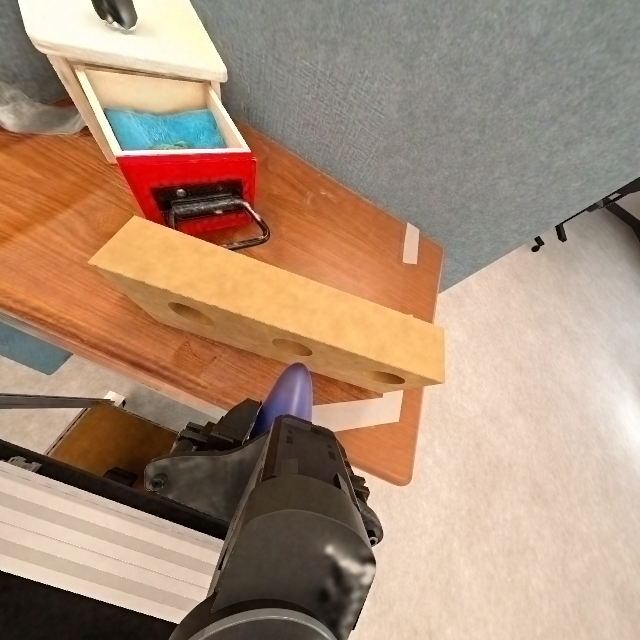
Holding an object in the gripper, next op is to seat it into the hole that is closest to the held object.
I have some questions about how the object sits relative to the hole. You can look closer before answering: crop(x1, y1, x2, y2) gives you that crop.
crop(250, 310, 360, 420)
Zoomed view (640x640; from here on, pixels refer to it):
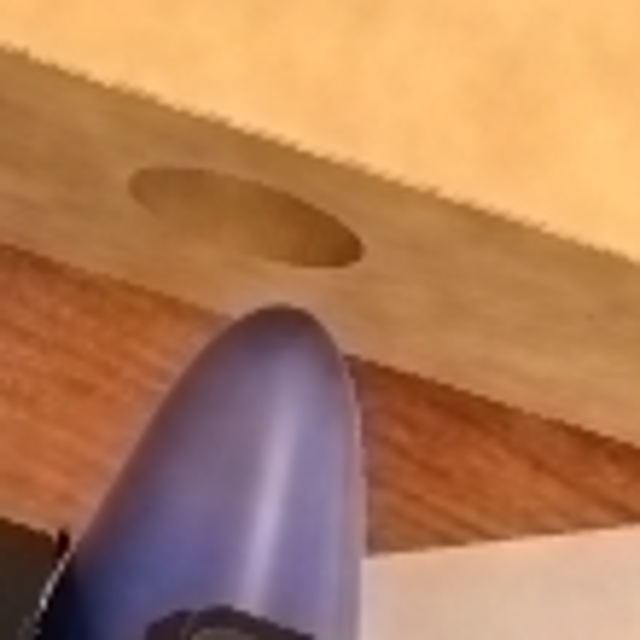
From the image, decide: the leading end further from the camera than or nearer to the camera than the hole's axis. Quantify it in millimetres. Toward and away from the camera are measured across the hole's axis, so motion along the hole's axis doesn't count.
Hard to tell from this view: somewhere between 9.0 mm nearer and 3.0 mm further. I'd look again from closer, or from another side.
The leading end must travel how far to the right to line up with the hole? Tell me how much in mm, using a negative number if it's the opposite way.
-10.0
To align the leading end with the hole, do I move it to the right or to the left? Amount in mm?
Left, 10.0 mm
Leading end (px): (294, 307)
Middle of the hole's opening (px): (245, 220)
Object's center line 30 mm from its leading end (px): (227, 539)
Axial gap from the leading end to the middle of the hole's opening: 9.2 mm
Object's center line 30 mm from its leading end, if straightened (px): (223, 538)
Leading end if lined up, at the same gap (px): (223, 283)
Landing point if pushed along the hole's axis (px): (314, 244)
